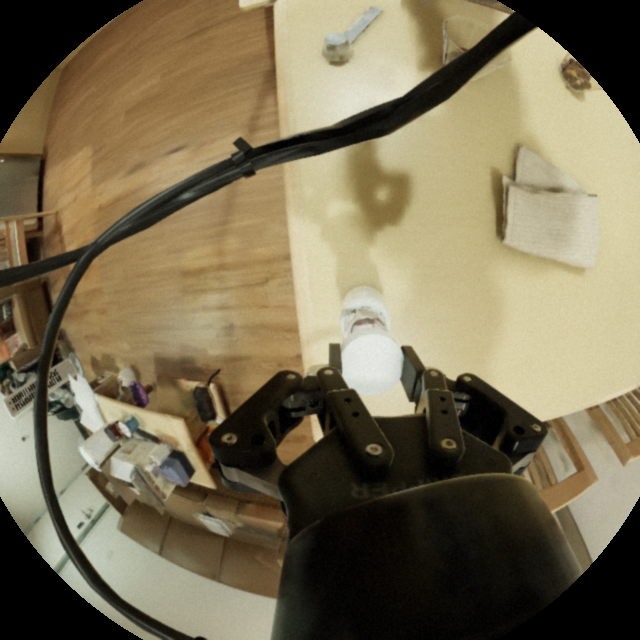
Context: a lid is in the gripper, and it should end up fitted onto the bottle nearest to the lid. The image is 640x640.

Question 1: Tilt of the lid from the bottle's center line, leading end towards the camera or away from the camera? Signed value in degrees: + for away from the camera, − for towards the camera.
5

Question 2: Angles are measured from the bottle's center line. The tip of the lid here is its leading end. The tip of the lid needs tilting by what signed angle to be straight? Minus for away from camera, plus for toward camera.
+5°

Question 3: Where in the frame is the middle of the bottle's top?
(367, 337)

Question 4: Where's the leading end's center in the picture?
(368, 357)

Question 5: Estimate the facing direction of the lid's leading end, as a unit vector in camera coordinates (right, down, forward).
[0.06, -0.22, 0.97]

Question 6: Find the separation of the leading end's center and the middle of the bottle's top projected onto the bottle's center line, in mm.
37.1

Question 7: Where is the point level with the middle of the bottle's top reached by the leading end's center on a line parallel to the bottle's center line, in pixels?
(367, 337)

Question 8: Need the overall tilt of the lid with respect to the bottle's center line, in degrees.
8
